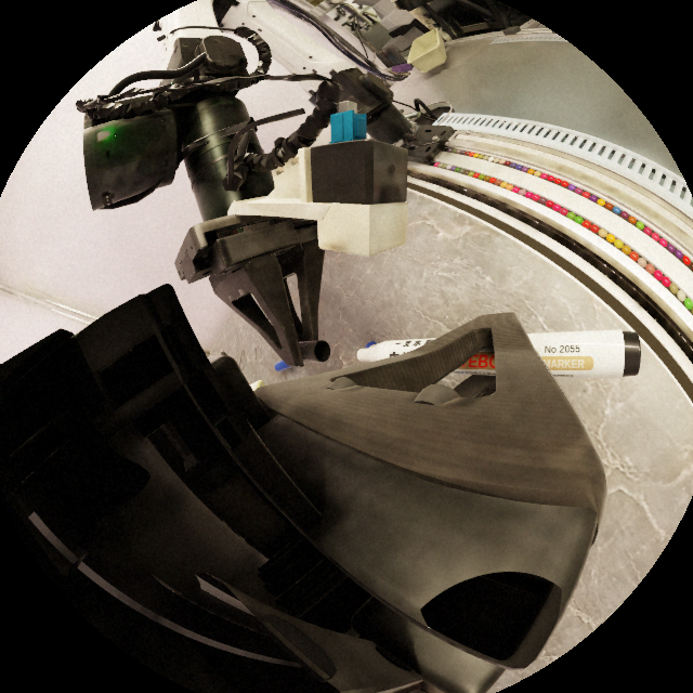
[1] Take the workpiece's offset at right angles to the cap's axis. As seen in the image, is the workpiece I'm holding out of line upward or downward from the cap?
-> downward
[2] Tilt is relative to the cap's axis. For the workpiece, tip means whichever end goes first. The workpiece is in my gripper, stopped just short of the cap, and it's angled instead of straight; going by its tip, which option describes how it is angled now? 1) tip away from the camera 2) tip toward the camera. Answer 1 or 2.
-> 1
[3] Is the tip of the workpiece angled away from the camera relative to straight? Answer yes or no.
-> yes
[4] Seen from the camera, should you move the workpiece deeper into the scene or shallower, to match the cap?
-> Deeper
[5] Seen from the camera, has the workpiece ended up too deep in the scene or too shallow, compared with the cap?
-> Too shallow
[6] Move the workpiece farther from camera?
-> Yes
